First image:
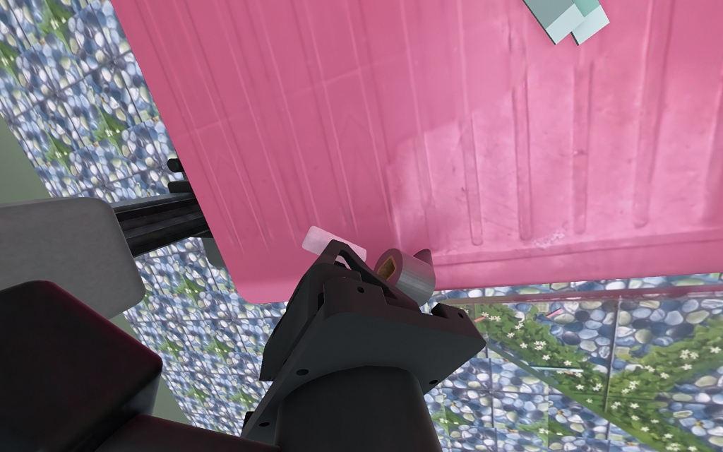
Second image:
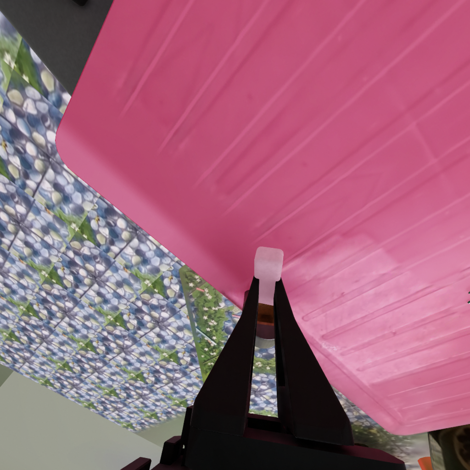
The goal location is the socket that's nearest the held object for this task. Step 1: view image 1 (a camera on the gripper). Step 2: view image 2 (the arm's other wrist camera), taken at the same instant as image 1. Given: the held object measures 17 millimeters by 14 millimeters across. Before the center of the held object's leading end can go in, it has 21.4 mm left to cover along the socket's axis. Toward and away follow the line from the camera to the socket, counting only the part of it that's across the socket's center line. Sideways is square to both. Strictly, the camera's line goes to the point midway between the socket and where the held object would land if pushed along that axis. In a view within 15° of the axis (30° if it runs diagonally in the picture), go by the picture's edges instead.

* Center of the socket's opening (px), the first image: (386, 270)
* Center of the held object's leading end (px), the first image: (362, 260)
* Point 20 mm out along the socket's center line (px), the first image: (366, 262)
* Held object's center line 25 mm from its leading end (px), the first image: (335, 248)
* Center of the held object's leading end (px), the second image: (265, 297)
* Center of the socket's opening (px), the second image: (266, 312)
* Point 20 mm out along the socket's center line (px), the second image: (269, 304)
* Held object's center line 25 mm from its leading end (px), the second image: (267, 278)
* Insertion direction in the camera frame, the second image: [0.00, 0.63, 0.77]
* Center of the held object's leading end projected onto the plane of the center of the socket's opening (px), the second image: (263, 306)
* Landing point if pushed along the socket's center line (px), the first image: (382, 269)

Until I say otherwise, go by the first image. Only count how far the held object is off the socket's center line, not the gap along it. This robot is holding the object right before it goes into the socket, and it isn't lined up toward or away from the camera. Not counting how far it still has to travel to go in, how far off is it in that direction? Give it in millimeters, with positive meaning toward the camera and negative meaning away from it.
-5.5 mm

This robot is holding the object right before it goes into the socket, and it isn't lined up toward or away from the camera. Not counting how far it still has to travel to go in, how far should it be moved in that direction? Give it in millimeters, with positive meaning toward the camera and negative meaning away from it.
+5.5 mm

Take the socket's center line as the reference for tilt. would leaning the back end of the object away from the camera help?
no

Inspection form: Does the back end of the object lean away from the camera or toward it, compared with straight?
The back end leans 9° away from the camera.

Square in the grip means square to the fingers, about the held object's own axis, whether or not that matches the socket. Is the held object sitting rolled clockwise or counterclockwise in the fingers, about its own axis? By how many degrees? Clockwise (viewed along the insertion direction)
Clockwise, 7°
